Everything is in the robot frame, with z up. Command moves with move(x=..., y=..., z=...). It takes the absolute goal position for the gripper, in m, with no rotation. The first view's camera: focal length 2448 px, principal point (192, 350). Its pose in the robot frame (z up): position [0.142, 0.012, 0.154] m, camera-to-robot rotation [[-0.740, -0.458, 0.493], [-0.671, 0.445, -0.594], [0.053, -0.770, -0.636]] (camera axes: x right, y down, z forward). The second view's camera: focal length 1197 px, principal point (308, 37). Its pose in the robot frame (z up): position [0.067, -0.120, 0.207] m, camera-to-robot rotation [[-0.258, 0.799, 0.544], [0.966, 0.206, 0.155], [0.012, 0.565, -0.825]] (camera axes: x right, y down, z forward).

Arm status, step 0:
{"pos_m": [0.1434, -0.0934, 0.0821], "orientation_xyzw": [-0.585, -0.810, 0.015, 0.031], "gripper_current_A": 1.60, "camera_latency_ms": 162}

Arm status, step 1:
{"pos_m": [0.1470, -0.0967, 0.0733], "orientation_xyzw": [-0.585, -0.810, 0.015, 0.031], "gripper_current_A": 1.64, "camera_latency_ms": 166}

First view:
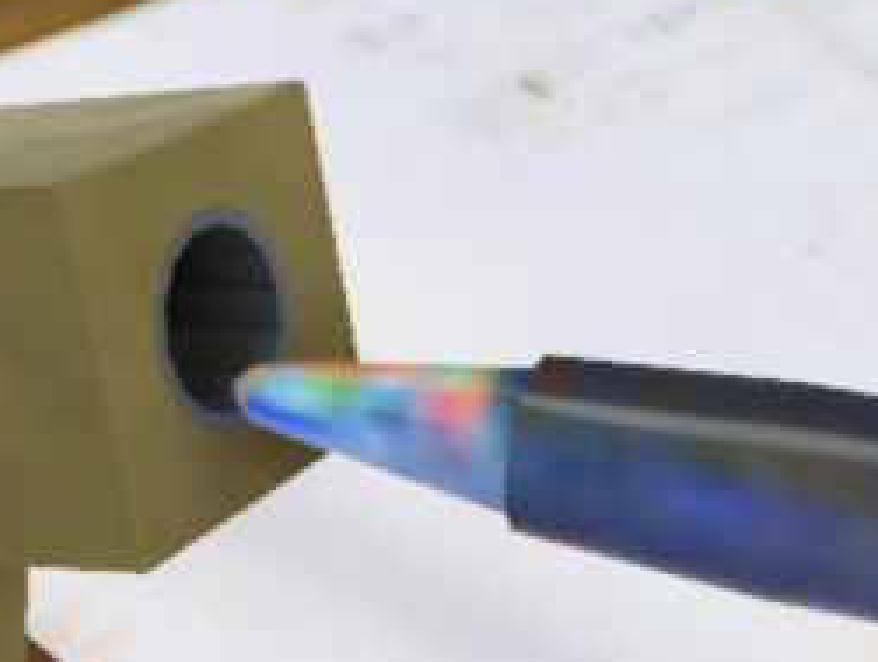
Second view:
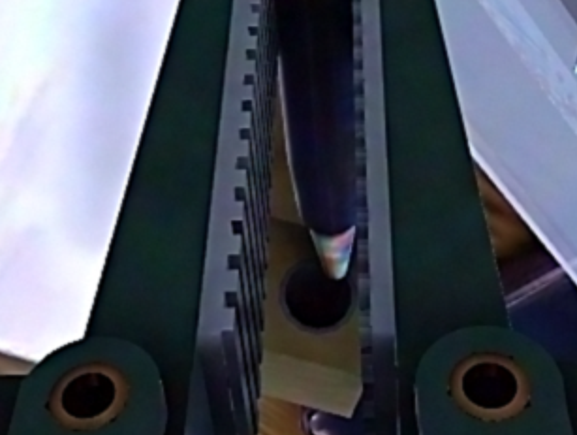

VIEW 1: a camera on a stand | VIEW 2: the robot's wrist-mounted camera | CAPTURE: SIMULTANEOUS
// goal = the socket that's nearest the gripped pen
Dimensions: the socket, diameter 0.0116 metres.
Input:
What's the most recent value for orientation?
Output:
[-0.585, -0.810, 0.015, 0.031]

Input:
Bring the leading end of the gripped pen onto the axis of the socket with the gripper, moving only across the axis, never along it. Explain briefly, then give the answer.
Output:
Now at [0.1470, -0.0967, 0.0733]
Move by [0.0018, -0.0026, 0.0027]
x: 0.1470 + 0.0018 = 0.1488
y: -0.0967 - 0.0026 = -0.0993
z: 0.0733 + 0.0027 = 0.0760
=> move(x=0.1488, y=-0.0993, z=0.0760)

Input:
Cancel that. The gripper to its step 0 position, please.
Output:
move(x=0.1434, y=-0.0934, z=0.0821)

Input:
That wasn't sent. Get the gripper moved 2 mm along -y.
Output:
move(x=0.1470, y=-0.0987, z=0.0733)
